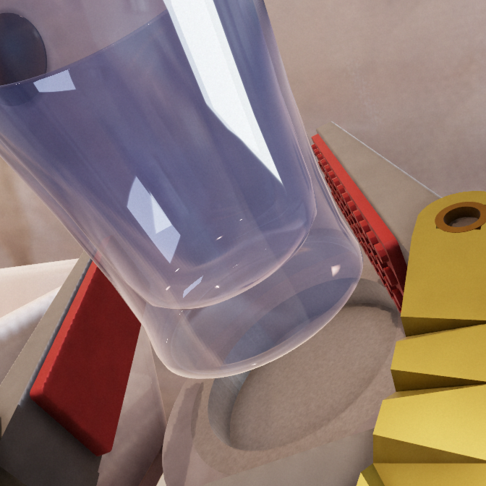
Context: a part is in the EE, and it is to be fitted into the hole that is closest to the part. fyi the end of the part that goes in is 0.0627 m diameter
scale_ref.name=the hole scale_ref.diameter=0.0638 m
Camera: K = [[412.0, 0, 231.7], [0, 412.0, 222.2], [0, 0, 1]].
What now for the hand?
Tilt the part's back end 7° left and 5° to the far side, pivoting on its leading end. Shift the part 1 mm left. Then slide it straight in.
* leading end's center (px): (258, 298)
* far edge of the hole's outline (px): (266, 313)
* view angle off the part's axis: 63°
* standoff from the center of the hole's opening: 20 mm
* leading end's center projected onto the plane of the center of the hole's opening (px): (296, 348)
